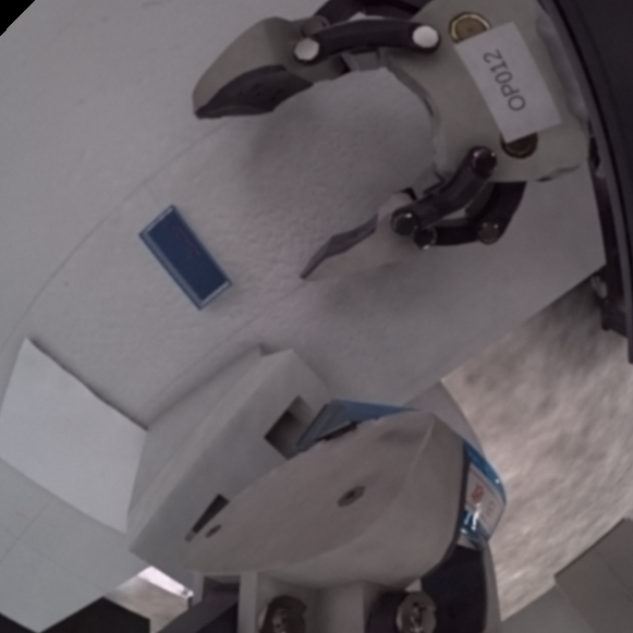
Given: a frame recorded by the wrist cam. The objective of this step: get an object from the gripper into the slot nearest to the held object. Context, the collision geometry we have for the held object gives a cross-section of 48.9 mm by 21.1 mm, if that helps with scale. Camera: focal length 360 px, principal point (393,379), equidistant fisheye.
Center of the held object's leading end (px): (355,462)
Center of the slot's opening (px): (322,455)
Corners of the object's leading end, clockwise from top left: (324,402), (406,476), (383,513), (294,445)
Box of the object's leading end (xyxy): [294, 402, 406, 513]
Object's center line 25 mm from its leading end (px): (398,474)
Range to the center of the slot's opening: 15.1 cm
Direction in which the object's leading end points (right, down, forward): [-0.60, 0.04, 0.80]
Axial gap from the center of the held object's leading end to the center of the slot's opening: 25 mm
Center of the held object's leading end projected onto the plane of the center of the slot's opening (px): (321,454)
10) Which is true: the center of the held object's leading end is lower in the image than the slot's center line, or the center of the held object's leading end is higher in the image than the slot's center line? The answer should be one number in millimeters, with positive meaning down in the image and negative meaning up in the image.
-1
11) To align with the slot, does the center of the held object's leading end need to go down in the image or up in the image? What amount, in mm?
1 mm down
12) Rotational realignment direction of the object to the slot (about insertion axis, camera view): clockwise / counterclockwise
clockwise
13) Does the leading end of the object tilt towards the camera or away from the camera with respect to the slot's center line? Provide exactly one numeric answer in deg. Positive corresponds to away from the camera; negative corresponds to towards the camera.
+3.8
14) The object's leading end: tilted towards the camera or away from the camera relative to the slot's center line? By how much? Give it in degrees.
3.8° away
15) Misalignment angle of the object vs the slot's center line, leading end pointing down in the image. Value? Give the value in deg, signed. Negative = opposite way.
-1.1
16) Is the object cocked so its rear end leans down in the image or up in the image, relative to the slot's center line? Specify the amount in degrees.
1.1° down
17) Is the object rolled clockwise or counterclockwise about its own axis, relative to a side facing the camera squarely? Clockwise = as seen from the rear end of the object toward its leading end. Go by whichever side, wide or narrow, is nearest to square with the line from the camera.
Clockwise
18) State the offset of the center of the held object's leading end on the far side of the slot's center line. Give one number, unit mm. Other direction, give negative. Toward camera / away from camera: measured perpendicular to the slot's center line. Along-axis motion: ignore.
0
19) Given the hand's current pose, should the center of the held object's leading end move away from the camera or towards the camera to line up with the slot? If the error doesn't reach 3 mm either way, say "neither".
neither
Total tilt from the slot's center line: 3.9°
